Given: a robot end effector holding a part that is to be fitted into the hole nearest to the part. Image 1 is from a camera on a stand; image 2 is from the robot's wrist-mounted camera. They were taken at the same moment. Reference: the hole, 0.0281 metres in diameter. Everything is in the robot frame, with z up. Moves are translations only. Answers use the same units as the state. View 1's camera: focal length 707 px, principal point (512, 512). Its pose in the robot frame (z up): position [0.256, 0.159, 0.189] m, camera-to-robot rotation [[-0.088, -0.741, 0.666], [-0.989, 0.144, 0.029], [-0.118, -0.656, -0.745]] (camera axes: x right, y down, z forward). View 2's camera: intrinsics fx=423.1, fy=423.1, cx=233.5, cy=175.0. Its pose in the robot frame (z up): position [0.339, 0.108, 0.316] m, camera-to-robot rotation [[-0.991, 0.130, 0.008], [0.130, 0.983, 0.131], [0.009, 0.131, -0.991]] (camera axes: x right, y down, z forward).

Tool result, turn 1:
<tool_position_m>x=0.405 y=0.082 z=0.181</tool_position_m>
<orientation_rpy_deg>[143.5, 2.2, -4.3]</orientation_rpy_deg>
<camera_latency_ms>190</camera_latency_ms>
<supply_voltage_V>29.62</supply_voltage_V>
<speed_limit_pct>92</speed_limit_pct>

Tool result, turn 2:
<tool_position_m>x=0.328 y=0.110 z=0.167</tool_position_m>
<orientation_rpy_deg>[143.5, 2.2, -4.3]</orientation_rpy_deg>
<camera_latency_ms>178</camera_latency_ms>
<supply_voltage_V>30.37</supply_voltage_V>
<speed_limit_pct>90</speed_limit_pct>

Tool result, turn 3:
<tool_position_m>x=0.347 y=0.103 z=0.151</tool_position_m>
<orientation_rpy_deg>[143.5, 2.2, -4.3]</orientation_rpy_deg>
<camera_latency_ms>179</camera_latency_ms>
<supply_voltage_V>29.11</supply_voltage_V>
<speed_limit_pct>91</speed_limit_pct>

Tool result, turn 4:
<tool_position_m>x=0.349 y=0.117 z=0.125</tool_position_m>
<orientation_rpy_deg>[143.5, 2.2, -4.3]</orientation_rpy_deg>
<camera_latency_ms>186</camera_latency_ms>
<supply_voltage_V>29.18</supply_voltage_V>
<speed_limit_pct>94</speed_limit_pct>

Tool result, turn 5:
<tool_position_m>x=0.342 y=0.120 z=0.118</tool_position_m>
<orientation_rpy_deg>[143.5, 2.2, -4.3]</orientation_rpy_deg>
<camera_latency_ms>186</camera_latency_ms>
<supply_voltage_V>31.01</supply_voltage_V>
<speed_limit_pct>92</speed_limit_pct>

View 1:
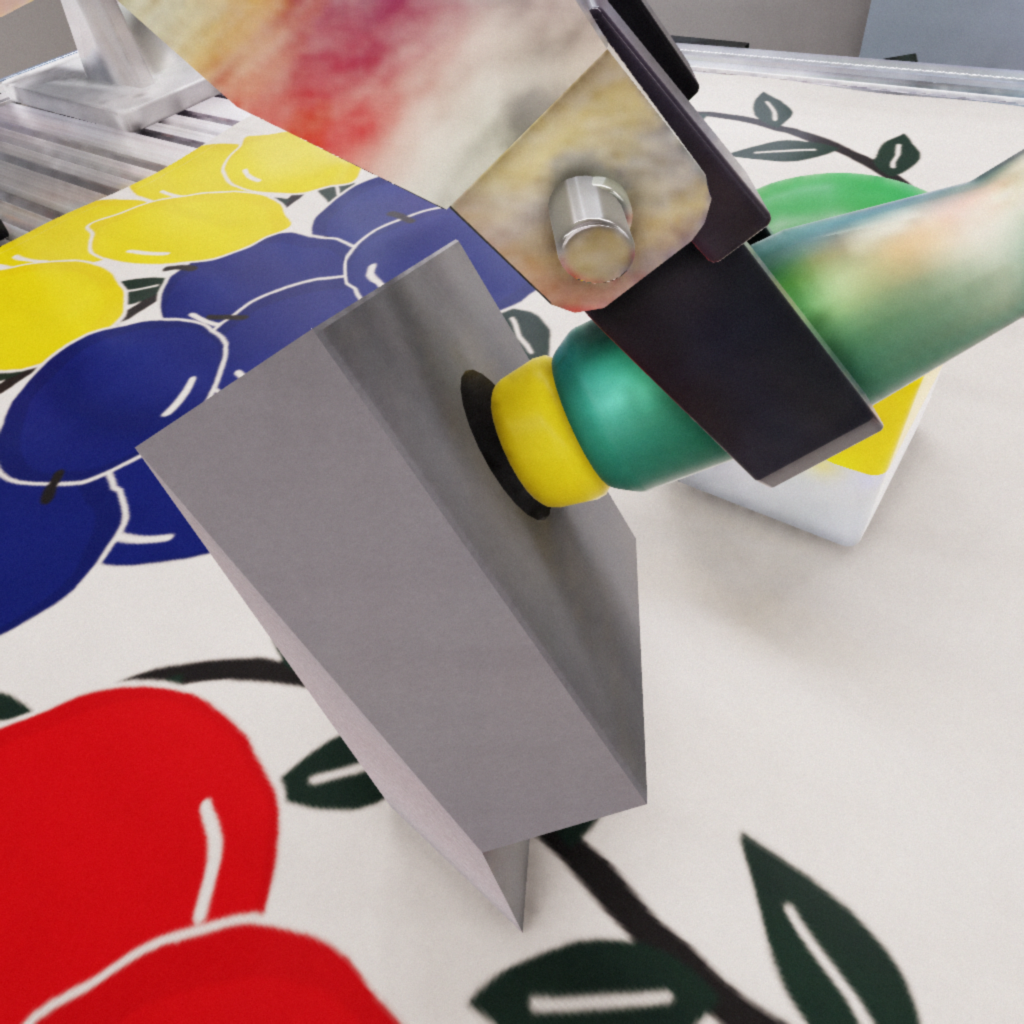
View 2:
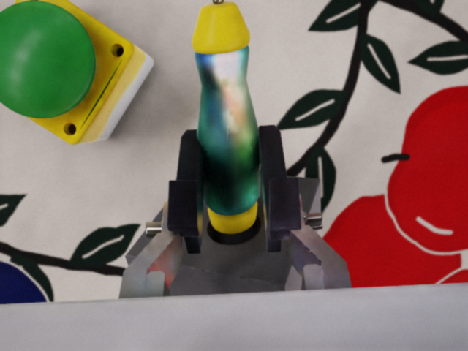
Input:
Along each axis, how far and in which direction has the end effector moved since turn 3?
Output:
x=-0.005 y=0.017 z=-0.033
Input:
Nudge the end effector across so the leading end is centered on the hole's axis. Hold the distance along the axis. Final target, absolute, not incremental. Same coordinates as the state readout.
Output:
x=0.342 y=0.121 z=0.120
